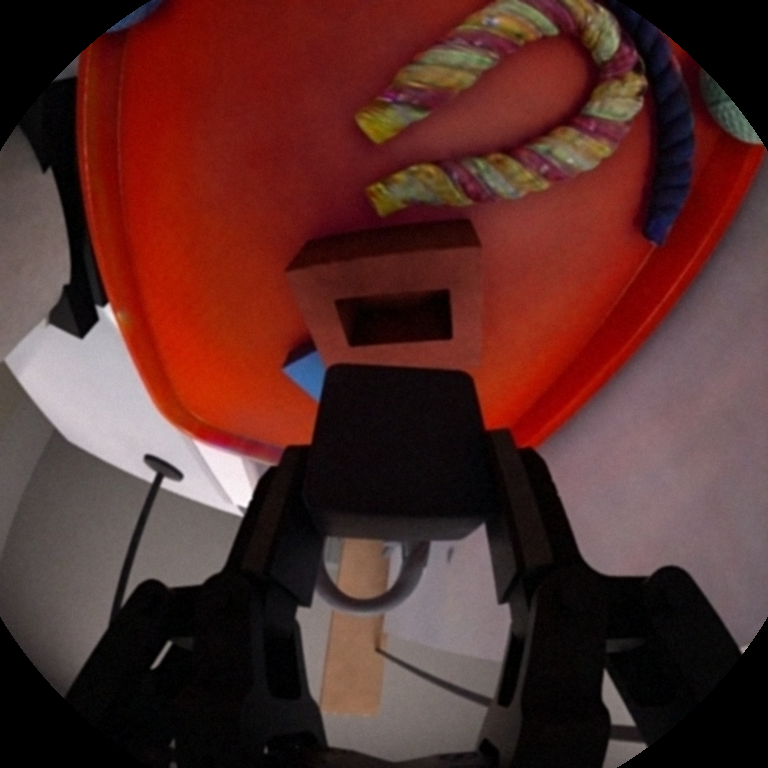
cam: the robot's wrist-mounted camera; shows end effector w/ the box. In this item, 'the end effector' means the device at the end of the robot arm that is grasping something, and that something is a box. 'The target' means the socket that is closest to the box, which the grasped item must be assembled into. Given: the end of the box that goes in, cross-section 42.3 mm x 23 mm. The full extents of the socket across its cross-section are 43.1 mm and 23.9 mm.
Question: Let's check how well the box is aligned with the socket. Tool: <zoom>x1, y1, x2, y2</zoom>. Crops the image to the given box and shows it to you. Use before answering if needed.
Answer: <zoom>180, 170, 620, 610</zoom>
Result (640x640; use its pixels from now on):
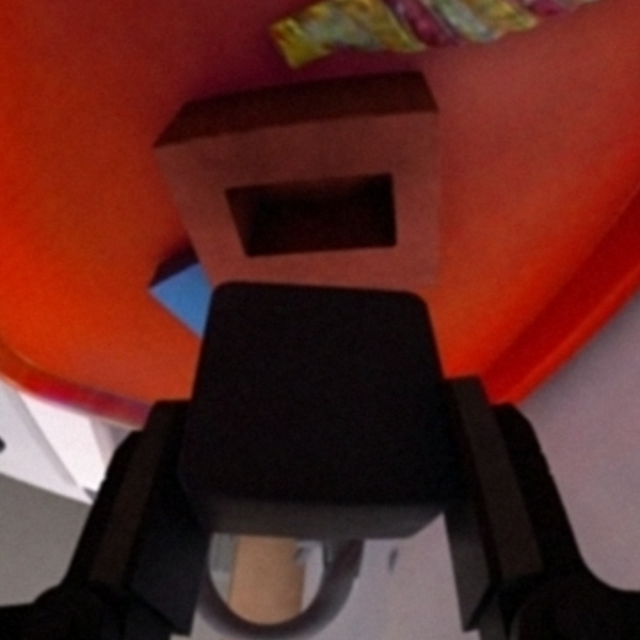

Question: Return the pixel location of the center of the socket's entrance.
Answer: (313, 217)

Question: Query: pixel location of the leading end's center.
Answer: (315, 321)

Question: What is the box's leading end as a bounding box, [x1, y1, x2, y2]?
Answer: [217, 276, 421, 357]

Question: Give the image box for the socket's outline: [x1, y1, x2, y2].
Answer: [222, 171, 397, 257]

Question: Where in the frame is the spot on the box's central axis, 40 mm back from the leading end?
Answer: (318, 506)

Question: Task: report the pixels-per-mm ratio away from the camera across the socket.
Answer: 3.0

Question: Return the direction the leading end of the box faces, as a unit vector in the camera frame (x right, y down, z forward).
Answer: [0.01, -0.74, 0.68]

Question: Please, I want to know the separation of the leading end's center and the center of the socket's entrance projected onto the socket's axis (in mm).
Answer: 33.7 mm

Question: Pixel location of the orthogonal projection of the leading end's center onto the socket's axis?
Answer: (301, 314)

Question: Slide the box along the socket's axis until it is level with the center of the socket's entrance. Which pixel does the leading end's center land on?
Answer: (324, 224)

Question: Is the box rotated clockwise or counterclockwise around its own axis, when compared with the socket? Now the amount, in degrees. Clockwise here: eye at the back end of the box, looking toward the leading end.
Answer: Clockwise, 14.7 degrees

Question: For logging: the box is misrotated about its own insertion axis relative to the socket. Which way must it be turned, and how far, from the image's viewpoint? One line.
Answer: counterclockwise 14.7 degrees

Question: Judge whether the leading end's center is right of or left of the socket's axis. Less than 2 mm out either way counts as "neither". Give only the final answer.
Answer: Right

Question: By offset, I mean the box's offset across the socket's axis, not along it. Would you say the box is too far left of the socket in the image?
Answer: No

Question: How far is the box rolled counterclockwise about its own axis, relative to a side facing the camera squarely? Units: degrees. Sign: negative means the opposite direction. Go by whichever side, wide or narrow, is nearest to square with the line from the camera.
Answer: -6.7

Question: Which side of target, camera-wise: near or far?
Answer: Far.

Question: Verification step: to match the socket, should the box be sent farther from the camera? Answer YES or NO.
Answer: NO

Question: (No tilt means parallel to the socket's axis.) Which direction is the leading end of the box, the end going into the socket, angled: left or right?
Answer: left

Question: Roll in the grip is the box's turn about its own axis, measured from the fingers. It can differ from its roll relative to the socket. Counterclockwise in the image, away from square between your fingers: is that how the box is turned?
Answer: No
